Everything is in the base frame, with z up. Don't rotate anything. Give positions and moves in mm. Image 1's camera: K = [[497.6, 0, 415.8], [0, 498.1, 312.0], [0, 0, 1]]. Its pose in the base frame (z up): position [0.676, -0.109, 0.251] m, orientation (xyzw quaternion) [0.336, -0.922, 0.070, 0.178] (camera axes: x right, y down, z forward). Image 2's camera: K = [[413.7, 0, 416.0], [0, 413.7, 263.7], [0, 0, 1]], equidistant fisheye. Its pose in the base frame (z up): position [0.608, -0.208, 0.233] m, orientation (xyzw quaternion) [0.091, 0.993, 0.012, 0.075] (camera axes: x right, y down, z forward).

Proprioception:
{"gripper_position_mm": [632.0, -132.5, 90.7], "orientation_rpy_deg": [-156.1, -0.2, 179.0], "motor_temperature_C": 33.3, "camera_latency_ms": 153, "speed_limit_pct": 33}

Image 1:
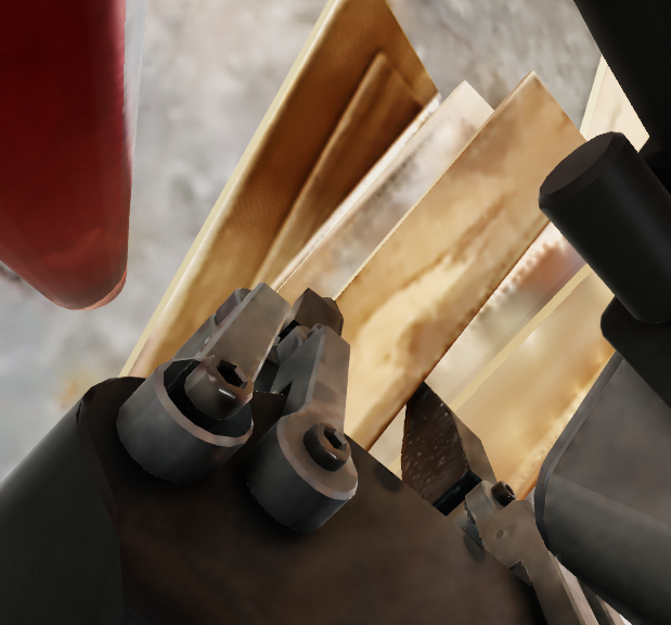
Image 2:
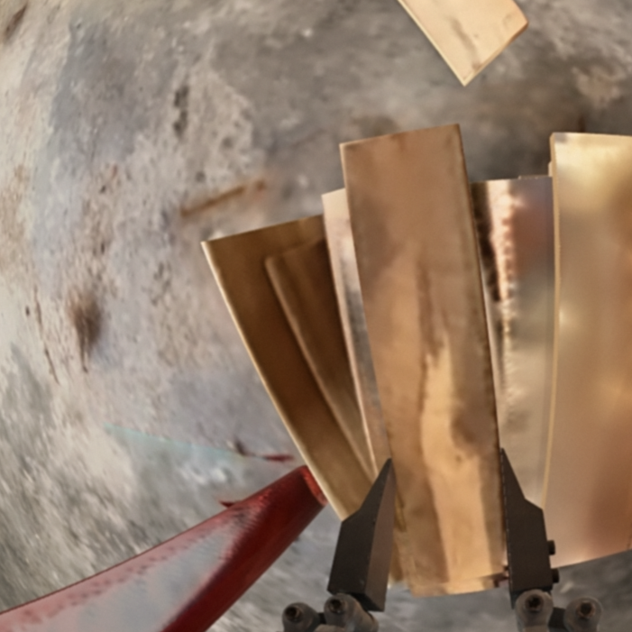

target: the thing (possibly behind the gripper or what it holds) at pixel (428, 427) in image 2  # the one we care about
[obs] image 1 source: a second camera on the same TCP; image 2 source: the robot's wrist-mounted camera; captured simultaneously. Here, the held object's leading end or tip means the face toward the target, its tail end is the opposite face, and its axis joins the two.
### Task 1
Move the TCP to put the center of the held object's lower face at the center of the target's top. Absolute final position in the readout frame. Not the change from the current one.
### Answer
[642.4, -110.9, 79.4]
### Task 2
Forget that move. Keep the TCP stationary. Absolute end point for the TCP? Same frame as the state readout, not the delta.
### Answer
[632.0, -132.5, 90.7]
